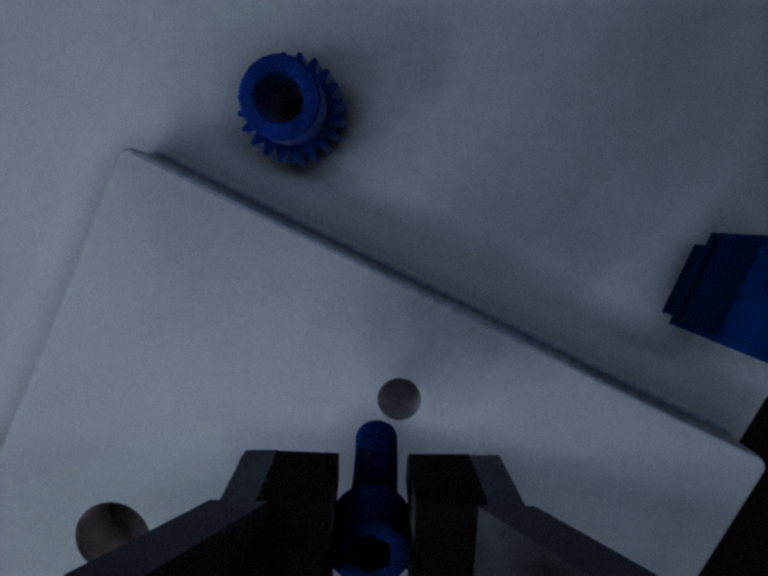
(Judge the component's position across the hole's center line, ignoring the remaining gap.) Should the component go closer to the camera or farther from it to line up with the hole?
Closer

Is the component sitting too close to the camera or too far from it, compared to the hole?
Too far

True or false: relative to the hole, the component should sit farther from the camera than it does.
False

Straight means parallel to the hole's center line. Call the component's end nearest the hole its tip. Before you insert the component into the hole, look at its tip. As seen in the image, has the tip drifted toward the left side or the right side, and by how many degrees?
The left side, 2 degrees

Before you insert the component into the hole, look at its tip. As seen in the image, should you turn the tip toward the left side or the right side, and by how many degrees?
The right side, 2 degrees

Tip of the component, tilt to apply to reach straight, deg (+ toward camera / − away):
-14°

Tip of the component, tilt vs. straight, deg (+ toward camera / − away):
14°

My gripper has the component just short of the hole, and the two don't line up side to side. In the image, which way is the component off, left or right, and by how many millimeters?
Left, 4.0 mm
